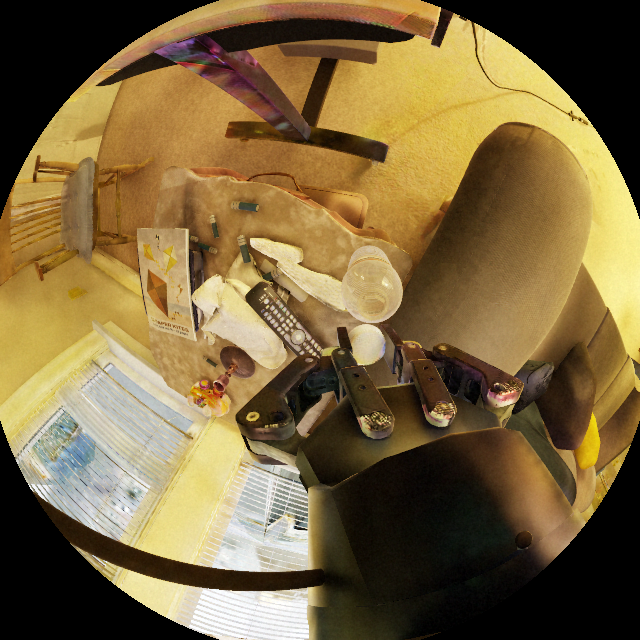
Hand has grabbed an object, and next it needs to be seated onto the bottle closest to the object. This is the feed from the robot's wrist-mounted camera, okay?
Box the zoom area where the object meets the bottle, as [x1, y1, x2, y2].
[320, 270, 420, 370]
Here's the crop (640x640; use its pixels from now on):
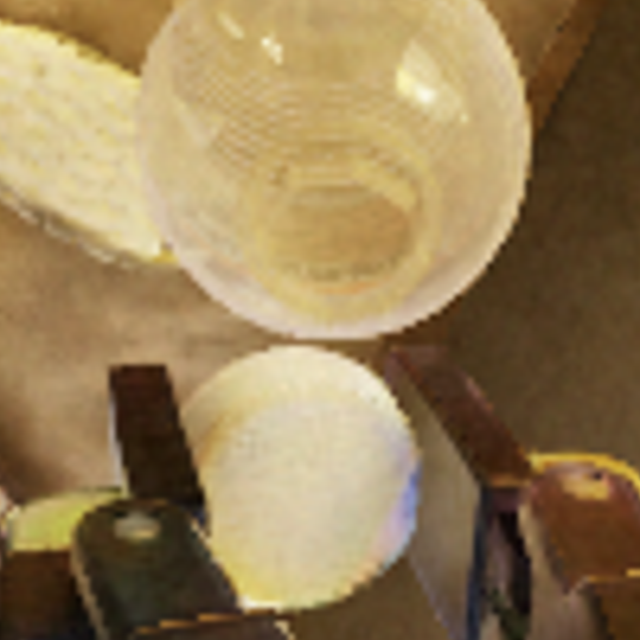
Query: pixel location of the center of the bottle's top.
(342, 251)
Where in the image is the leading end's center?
(285, 462)
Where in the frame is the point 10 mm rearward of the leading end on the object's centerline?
(302, 502)
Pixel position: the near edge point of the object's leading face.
(279, 347)
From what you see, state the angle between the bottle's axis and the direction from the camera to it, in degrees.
23°
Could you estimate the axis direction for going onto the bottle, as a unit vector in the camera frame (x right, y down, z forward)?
[0.18, -0.44, 0.88]
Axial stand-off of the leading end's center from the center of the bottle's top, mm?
36.0 mm
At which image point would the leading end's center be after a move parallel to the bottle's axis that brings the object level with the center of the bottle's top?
(287, 326)
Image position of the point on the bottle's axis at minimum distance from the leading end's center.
(351, 378)
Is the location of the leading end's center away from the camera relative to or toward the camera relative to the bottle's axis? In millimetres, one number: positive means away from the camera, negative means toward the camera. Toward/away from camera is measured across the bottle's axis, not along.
+10.9
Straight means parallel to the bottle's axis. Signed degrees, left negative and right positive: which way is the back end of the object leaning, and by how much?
+12°
